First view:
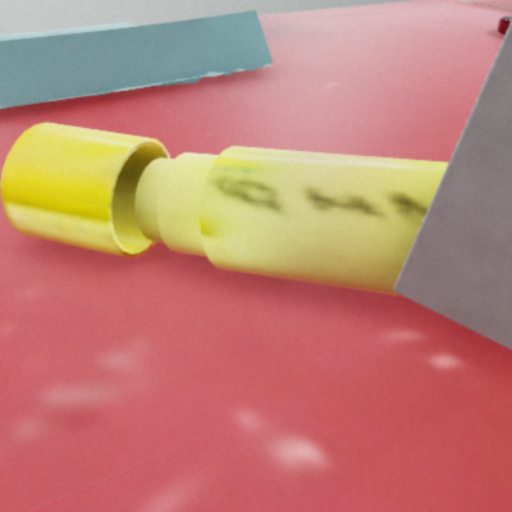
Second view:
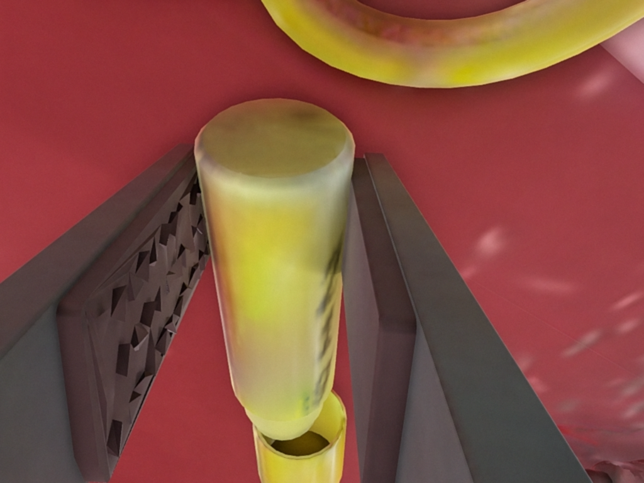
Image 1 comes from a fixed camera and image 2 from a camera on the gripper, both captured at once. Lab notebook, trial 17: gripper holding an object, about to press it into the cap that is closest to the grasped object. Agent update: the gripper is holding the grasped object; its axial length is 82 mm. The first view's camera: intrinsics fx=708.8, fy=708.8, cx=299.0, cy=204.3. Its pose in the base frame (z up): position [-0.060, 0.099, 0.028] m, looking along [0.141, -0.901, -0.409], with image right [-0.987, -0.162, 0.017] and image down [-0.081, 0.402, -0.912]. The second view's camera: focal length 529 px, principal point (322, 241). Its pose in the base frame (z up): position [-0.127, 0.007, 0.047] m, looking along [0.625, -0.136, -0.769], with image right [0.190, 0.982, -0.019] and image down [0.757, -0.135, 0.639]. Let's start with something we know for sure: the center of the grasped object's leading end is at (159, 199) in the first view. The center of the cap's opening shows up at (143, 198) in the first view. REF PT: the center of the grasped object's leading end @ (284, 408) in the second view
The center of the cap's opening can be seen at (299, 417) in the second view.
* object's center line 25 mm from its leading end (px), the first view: (270, 212)
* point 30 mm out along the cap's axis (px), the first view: (282, 223)
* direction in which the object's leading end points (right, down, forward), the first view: [-0.92, -0.10, 0.37]
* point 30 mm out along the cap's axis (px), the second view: (297, 341)
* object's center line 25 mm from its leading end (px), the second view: (282, 352)
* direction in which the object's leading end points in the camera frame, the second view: [-0.03, 0.72, 0.70]
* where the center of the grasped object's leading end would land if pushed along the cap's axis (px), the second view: (284, 410)
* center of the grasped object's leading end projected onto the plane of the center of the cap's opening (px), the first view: (154, 198)
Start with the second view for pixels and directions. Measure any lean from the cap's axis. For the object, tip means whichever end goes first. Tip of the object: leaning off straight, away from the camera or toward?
Away
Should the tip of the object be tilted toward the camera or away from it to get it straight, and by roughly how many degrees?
Toward the camera, 5°
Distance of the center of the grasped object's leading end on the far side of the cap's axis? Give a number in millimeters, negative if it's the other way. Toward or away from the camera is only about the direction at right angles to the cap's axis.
2.2
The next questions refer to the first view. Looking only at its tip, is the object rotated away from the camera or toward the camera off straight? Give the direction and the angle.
Away from the camera, 3°
